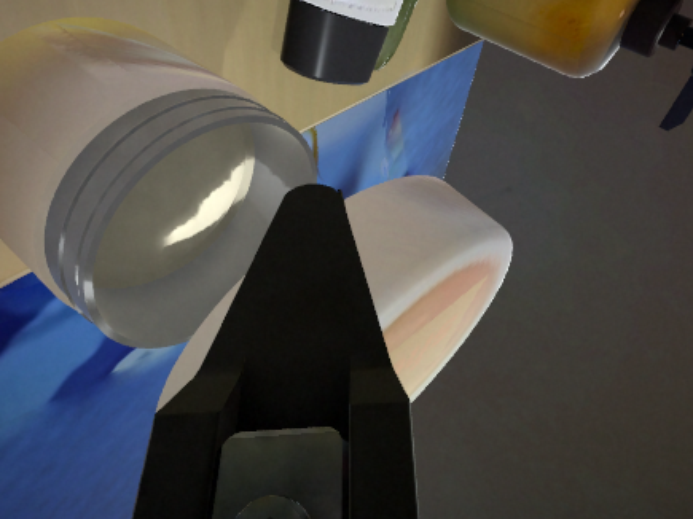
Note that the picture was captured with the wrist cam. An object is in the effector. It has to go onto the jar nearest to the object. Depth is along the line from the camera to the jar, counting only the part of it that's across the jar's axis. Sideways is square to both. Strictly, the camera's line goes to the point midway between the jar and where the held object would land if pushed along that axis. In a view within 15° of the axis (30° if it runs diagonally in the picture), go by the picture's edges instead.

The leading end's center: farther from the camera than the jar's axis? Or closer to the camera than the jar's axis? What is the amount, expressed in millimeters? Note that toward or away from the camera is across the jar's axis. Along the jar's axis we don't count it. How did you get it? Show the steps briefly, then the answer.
Leading end at [333, 323], jar at [223, 238]
Gap along the axis ≈ 38.2 mm
Pushed straight on, it lands at [205, 224]
Its miss has a component of 22.8 px closer to the camera
Scale that way ≈ 2.84 px/mm
Offset = 22.8 / 2.84 = 8.0 mm
Answer: closer, 8.0 mm
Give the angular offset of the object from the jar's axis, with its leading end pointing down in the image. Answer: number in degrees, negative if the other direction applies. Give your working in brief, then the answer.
Leading end at [333, 323]
10 mm back along its center line: [367, 360]
If it were straight, that would be at [373, 354]
The difference has a component of 7.6 px down in the image
At about 5.54 px/mm, that's 7.6 / 5.54 = 1.4 mm
Its rear end leans asin(1.4 / 10) = 8° that way, so its leading end points up in the image
Answer: -8
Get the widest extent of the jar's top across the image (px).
280 px
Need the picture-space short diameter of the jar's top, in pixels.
172 px
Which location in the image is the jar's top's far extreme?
[275, 279]
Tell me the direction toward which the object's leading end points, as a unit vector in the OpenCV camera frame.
[-0.70, -0.61, 0.37]
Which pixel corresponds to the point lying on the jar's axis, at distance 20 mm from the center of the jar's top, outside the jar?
[282, 285]
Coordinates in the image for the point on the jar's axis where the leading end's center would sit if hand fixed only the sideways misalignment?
[344, 332]
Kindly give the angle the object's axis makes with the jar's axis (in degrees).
8°
